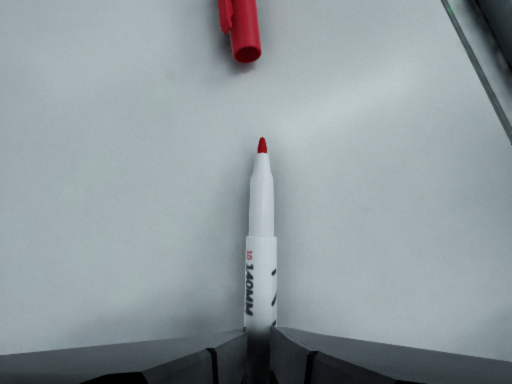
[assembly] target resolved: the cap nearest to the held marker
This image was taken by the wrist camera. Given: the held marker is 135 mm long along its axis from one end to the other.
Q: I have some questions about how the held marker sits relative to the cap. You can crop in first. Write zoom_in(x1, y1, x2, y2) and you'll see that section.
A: zoom_in(110, 0, 370, 260)
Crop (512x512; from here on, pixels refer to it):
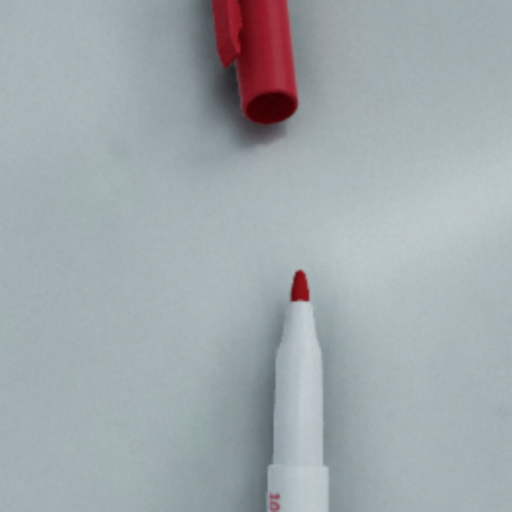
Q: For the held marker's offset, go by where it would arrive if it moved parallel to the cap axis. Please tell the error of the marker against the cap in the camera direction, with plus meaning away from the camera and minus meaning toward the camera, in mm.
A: -2.7 mm
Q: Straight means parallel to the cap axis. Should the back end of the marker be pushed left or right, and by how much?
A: Right, 7°
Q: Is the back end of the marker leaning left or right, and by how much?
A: Left, 7°
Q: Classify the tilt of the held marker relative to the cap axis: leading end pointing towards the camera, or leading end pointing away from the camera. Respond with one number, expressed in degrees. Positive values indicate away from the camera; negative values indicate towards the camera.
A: 10
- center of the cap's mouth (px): [270, 108]
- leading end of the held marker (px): [300, 270]
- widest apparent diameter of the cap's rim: 49 px
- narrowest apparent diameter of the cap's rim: 30 px
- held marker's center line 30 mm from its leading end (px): [298, 435]
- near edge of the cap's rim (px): [268, 92]
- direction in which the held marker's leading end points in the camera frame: [0.01, -0.98, 0.18]
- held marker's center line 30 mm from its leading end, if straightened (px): [320, 432]
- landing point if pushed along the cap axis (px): [278, 98]
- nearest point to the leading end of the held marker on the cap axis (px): [291, 275]
